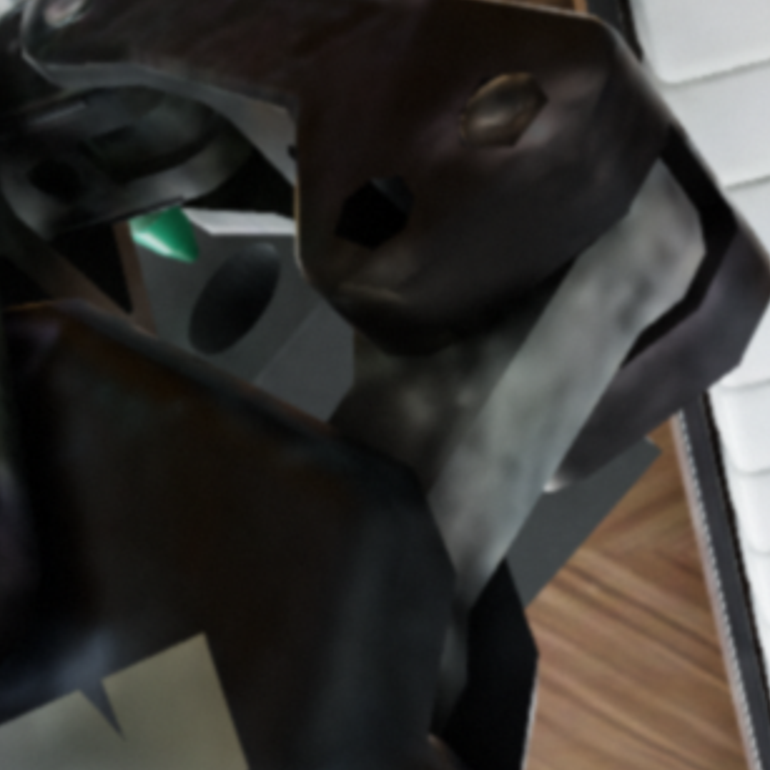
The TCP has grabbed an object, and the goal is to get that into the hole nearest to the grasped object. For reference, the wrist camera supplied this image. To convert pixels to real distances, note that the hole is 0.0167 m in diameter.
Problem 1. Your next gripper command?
Swing the object's tail end 6.5° down in the image and 11.6° away from the camera, pivoting on its leading end. Shift the object 9.6 mm towards the camera. Then push it straight in.
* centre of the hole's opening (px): (233, 298)
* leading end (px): (193, 256)
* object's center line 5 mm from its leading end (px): (172, 235)
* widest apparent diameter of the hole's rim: 130 px
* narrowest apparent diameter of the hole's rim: 64 px
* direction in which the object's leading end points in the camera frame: [0.58, 0.59, 0.55]
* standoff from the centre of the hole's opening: 3.2 mm
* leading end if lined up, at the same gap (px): (215, 285)
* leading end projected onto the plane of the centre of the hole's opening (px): (211, 268)
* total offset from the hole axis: 9.7 mm
